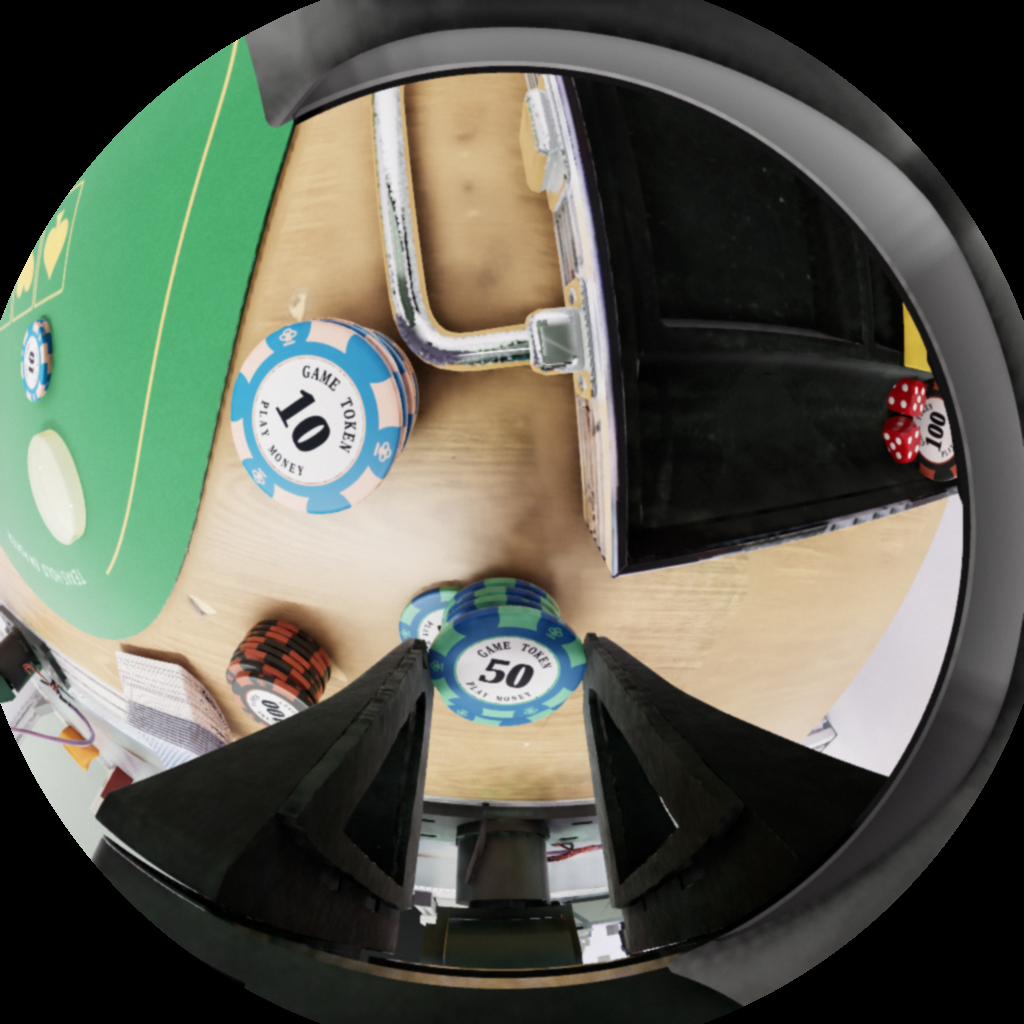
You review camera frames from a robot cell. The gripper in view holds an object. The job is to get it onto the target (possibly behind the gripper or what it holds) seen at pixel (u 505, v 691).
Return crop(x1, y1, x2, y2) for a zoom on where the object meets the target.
crop(300, 430, 670, 800)
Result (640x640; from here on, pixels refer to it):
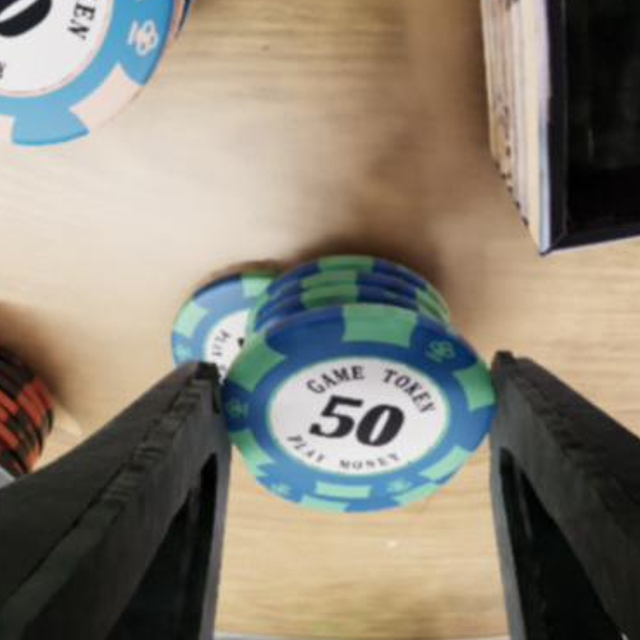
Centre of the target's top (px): [355, 452]
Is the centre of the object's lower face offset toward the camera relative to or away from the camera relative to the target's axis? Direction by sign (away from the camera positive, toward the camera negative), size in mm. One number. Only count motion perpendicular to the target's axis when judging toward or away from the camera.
-16.5
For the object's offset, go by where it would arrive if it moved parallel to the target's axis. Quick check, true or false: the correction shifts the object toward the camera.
False
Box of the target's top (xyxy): [236, 370, 472, 514]
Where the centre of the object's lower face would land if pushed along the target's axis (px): [357, 385]
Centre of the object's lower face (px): [357, 405]
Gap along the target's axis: 4.3 mm
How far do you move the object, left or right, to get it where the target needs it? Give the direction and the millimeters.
0.7 mm left
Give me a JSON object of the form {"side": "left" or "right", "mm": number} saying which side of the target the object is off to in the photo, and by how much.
{"side": "right", "mm": 0.7}
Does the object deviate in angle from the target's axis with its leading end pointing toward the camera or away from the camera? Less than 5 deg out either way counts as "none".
none
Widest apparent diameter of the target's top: 236 px
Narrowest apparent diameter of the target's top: 144 px
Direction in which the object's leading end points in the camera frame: [-0.03, -0.40, 0.92]
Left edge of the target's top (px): [236, 452]
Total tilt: 1 deg
